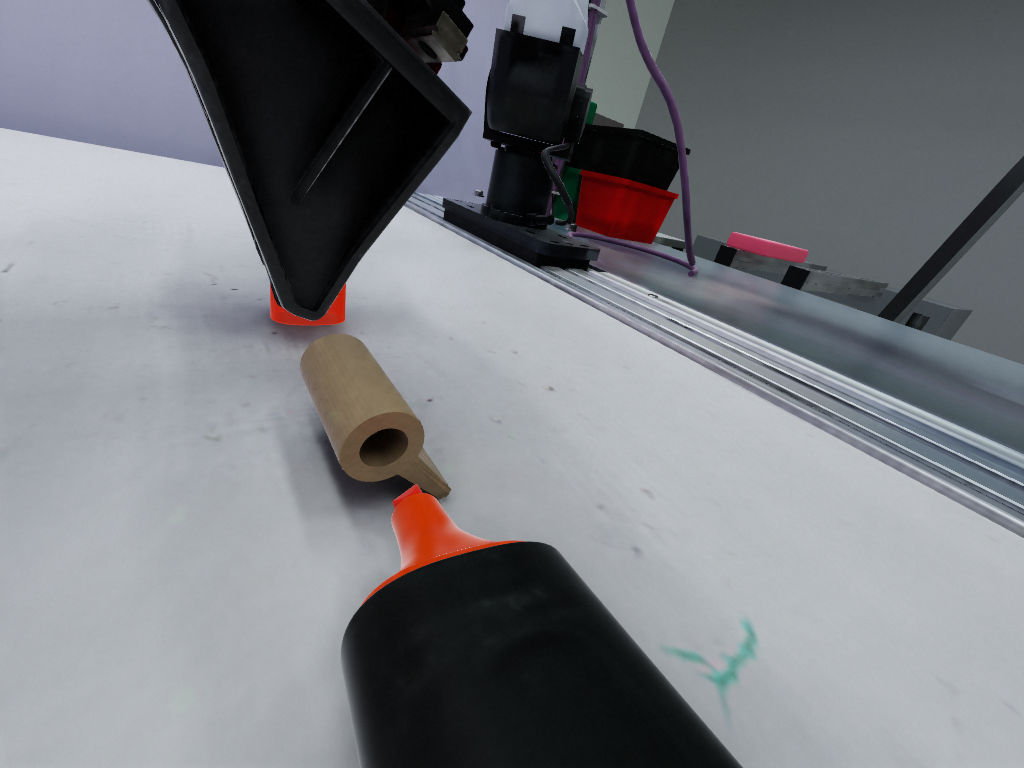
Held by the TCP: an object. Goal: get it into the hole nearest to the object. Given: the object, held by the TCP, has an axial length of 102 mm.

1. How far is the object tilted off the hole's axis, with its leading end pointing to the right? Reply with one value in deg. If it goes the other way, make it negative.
+1

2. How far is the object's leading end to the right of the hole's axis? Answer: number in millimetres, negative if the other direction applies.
-0.7

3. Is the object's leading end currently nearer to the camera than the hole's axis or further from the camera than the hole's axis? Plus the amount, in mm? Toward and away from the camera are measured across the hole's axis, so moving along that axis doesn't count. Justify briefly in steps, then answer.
Leading end at [405, 493], hole at [384, 448]
Gap along the axis ≈ 10.9 mm
Pushed straight in, it lands at [384, 455]
Its miss has a component of 6.1 px further from the camera
Scale that way ≈ 3.81 px/mm
Offset = 6.1 / 3.81 = 1.6 mm
=> Further, 1.6 mm

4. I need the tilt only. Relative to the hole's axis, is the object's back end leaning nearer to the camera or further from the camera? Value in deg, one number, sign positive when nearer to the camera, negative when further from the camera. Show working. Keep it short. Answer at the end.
If it were straight, the object would be seen about 49° from end-on
It's seen about 35° from end-on
Its back end leans 49 - 35 = 14° nearer to the camera, so its leading end points further from the camera
=> +14
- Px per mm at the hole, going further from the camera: 3.9
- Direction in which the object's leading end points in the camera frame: [-0.48, -0.29, 0.83]
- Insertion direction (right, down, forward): [-0.55, -0.49, 0.68]
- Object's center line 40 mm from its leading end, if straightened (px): [543, 738]
